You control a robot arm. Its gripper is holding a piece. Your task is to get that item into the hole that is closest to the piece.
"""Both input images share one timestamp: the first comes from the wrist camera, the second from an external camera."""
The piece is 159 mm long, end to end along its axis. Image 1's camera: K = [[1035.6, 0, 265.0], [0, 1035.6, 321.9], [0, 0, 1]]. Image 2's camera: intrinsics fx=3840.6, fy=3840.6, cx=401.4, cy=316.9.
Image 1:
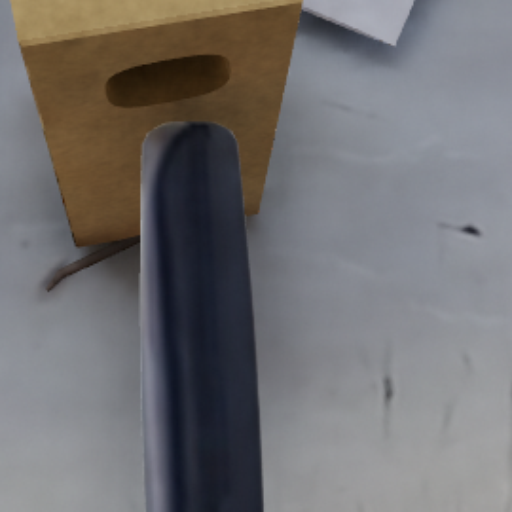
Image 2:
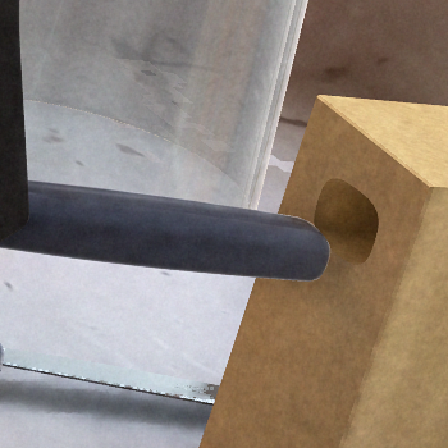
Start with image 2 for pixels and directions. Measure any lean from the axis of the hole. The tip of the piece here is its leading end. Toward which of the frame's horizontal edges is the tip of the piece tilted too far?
Toward the bottom edge

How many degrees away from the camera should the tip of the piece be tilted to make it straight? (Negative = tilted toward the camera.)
10°

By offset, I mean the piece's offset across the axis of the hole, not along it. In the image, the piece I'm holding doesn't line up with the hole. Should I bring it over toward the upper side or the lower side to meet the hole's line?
upper

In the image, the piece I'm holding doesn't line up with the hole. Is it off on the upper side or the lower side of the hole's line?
lower
